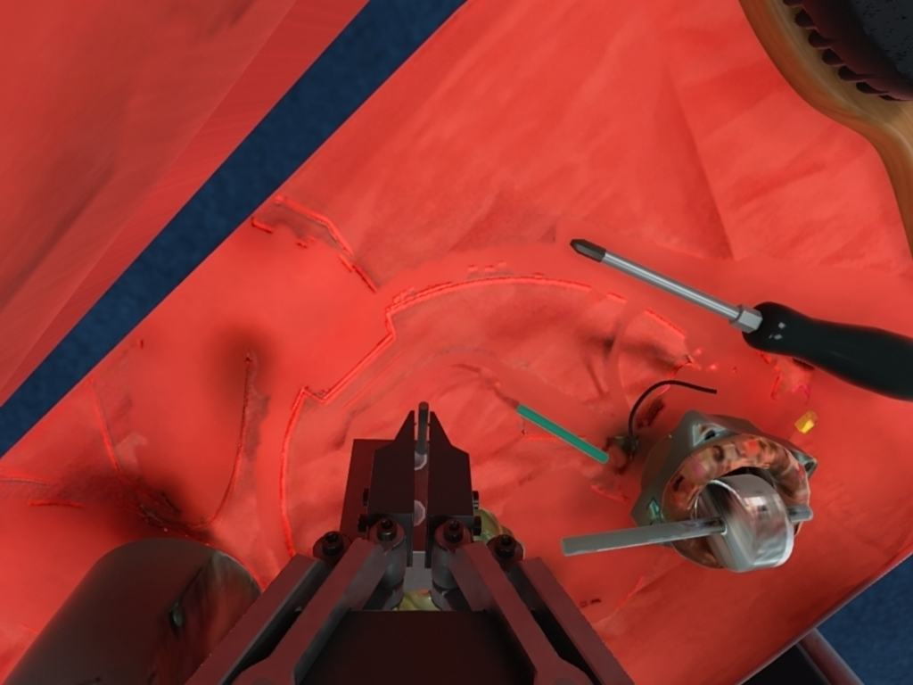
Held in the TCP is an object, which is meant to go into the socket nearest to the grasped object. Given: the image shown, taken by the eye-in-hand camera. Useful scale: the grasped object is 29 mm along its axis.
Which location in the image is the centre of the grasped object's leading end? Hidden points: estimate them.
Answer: (421, 451)
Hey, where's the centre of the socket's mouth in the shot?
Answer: (413, 458)
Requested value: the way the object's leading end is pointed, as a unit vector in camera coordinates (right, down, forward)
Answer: [-0.07, 0.73, 0.68]
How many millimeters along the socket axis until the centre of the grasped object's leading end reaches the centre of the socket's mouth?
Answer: 8.5 mm
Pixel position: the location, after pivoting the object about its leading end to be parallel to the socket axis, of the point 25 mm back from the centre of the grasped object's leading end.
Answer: (422, 411)
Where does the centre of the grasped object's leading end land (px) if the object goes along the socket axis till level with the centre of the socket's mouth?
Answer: (421, 463)
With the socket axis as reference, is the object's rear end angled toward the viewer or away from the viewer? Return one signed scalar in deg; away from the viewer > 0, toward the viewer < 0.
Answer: -0.1
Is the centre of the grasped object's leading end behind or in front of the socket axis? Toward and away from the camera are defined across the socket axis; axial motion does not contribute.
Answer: in front
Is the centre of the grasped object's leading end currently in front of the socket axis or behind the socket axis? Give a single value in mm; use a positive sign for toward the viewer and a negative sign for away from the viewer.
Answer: 2.2
